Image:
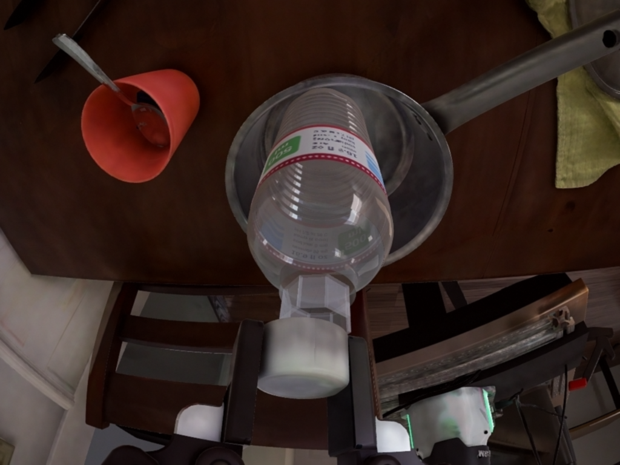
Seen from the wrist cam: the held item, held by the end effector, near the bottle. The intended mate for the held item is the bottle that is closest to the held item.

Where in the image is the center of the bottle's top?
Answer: (316, 325)

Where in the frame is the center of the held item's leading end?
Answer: (302, 339)

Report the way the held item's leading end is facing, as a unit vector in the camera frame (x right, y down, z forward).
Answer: [0.01, -0.70, 0.71]

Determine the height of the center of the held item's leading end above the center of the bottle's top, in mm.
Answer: 4.6 mm

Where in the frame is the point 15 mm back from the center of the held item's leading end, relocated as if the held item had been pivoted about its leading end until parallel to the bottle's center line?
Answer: (299, 380)

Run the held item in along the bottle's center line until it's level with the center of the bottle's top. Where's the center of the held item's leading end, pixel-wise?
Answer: (303, 327)

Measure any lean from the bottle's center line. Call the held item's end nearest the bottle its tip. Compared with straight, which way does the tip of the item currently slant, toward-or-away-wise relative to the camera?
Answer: Toward the camera

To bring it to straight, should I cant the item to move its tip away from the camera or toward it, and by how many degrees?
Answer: Tip away from the camera, 5.0°

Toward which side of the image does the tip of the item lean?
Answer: Left

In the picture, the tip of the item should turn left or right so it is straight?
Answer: right

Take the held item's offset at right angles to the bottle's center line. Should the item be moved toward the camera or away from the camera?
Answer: toward the camera
